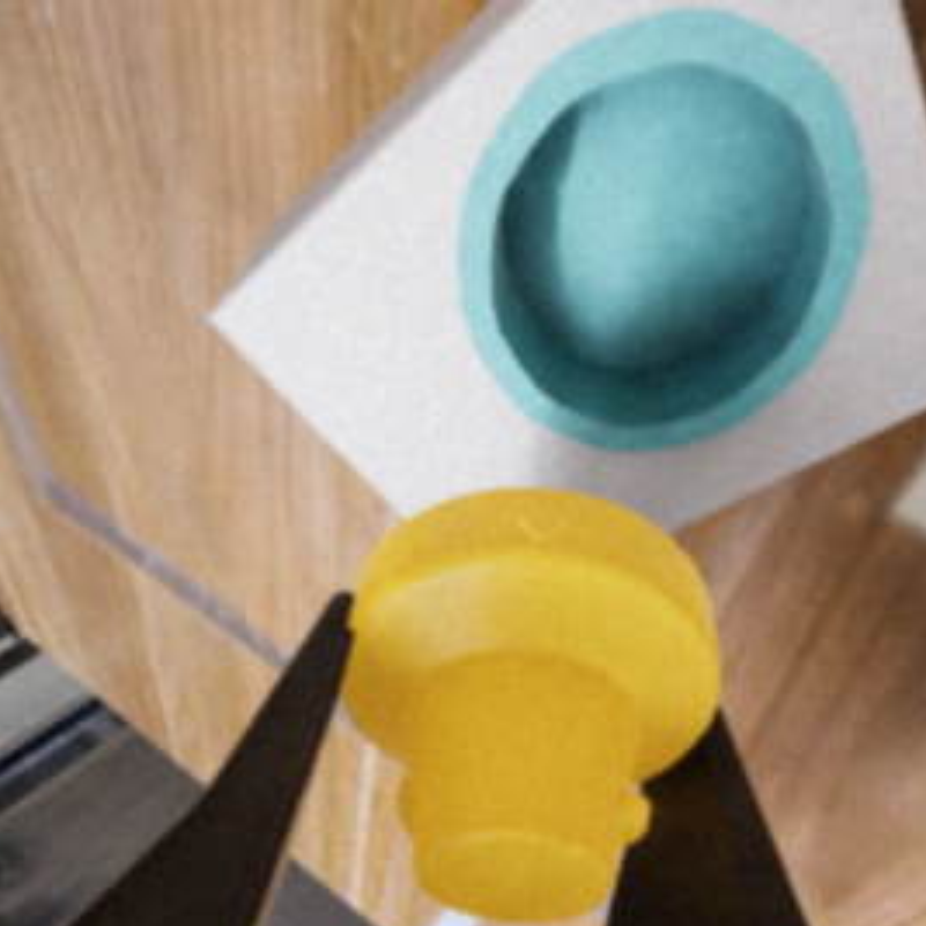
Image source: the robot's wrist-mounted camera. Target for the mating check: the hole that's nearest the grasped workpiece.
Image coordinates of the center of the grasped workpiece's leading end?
x=528, y=636
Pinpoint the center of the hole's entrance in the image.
x=653, y=275
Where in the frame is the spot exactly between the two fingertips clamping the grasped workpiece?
x=528, y=685
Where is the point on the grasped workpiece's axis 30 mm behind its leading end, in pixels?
x=512, y=878
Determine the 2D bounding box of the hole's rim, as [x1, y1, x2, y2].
[491, 63, 829, 425]
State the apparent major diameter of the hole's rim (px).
376 px
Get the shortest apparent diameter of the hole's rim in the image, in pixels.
323 px
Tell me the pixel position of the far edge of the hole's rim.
x=645, y=426
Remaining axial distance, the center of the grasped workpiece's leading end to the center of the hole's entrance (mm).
43.8 mm
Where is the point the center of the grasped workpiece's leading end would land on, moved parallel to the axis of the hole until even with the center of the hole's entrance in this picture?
x=543, y=429
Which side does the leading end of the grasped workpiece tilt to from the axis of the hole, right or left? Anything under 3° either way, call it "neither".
neither
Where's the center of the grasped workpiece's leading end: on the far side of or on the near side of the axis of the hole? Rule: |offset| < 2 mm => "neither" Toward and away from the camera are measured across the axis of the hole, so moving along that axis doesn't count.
Far side
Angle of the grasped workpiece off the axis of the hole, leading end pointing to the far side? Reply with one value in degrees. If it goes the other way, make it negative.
0
